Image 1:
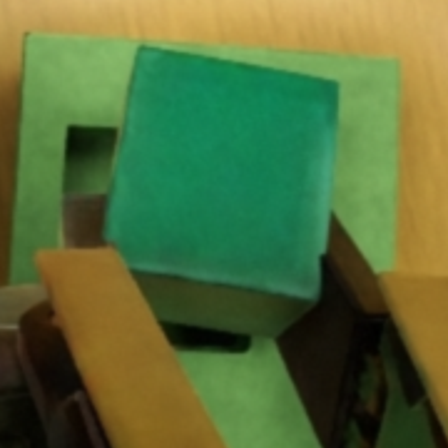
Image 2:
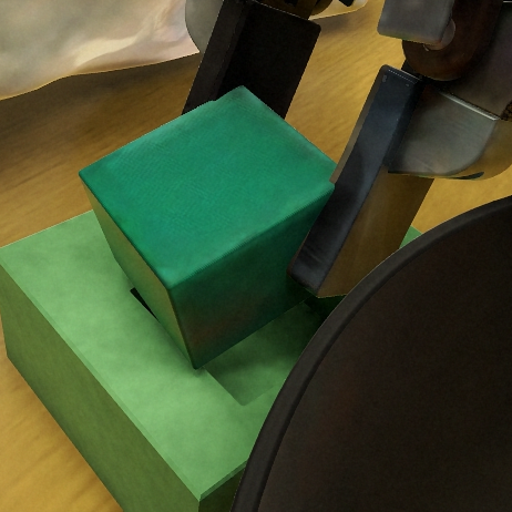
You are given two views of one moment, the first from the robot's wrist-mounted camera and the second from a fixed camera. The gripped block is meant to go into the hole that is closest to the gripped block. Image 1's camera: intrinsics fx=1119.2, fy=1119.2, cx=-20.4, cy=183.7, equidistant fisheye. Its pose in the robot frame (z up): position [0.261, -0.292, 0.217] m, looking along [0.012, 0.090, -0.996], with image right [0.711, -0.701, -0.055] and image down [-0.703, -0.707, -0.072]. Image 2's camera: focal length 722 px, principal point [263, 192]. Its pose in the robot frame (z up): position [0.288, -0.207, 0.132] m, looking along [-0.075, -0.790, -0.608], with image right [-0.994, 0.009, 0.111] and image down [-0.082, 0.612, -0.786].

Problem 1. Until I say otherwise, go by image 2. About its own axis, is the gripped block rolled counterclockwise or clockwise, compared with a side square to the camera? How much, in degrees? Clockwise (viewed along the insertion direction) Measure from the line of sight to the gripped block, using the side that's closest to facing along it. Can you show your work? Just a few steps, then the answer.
Across its leading end, its midline runs from [152, 312] to [305, 218]
Square to the camera, that would run from [140, 283] to [321, 243]
So it's rolled about 23° counterclockwise
Answer: 23° counterclockwise

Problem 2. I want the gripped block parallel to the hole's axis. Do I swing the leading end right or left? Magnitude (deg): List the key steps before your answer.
Leading end at [231, 263]
20 mm back along its center line: [215, 191]
If it were straight, that would be at [241, 177]
The difference has a component of 23.0 px left
At about 5.97 px/mm, that's 23.0 / 5.97 = 3.9 mm
Its tail end leans asin(3.9 / 20) = 11° that way, so its leading end points right
Answer: 11° left

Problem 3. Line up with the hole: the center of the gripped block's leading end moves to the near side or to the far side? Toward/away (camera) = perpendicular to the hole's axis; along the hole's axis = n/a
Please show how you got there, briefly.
Leading end at [231, 263], hole at [258, 300]
Gap along the axis ≈ 7.1 mm
Pushed straight in, it lands at [228, 290]
Its miss has a component of 5.7 px to the far side
Scale that way ≈ 3.78 px/mm
Offset = 5.7 / 3.78 = 1.5 mm
Answer: near side

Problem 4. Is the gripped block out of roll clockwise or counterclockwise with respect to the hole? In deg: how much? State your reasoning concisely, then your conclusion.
Across its leading end, its midline runs from [152, 312] to [305, 218]
Matched to the hole, that would run from [158, 320] to [297, 212]
So it's rolled about 7° clockwise
Answer: 7° clockwise

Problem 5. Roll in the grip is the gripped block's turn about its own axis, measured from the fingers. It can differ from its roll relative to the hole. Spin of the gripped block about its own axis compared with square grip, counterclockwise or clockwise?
clockwise

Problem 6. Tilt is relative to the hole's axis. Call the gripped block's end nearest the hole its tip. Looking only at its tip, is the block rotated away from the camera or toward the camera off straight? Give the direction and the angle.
Away from the camera, 11°

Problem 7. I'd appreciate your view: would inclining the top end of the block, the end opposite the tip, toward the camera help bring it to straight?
No

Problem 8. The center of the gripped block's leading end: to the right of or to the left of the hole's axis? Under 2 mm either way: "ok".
left

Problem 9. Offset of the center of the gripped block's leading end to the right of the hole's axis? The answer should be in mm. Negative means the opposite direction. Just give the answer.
-6.0
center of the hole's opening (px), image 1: [158, 240]
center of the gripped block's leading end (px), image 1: [197, 222]
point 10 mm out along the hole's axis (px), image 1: [165, 238]
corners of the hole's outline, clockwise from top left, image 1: [63, 123], [262, 136], [251, 355], [50, 345]
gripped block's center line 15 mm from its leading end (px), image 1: [213, 191]
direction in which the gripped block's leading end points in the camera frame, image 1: [0.03, 0.34, 0.94]
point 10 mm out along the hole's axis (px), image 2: [264, 261]
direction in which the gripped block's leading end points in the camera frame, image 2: [0.10, 0.67, 0.74]
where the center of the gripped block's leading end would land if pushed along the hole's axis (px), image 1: [191, 223]

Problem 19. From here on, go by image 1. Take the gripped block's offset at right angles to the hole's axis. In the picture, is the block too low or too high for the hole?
It's too high in the picture.

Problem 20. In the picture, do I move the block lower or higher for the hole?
Move it lower in the picture.
